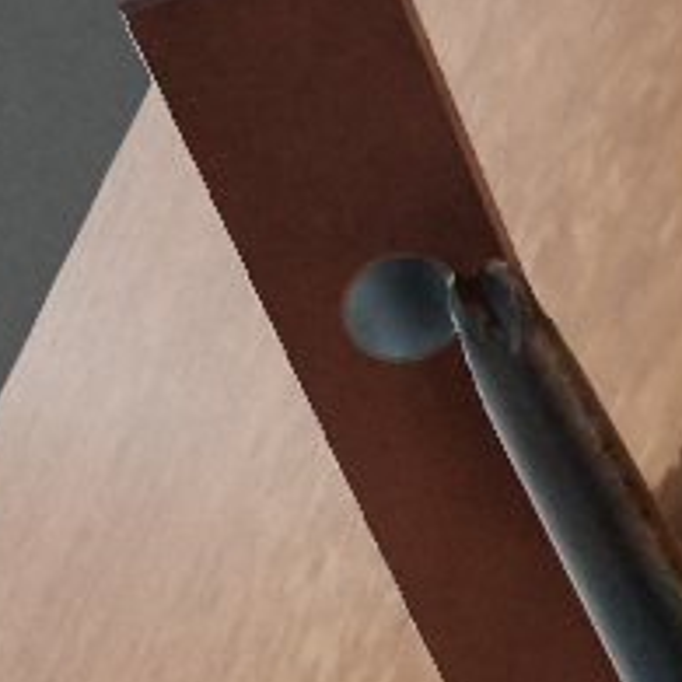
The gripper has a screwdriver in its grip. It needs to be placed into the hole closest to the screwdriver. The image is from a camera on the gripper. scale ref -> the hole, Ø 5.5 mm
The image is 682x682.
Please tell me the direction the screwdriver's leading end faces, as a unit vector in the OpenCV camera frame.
[-0.38, -0.54, 0.75]
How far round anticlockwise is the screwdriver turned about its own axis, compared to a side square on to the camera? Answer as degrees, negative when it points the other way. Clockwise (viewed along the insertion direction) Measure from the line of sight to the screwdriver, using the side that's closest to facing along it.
-4
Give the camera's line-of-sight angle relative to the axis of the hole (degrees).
28°
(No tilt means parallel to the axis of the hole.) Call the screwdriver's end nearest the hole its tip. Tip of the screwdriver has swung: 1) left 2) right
1
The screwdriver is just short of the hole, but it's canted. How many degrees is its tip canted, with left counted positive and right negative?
+5°
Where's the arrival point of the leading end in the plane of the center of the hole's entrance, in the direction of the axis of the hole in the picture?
(472, 265)
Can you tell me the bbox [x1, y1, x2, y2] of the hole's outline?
[348, 258, 457, 356]
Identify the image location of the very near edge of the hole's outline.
(388, 260)
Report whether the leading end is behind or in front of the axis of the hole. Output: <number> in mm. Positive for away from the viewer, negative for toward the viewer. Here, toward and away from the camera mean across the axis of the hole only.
-1.2
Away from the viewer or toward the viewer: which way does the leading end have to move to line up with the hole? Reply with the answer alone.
away
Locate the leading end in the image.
(478, 284)
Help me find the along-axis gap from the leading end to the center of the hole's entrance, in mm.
2.1 mm
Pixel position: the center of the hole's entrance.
(403, 307)
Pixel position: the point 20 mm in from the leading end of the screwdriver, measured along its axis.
(599, 511)
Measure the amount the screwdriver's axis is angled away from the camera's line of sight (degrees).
33°
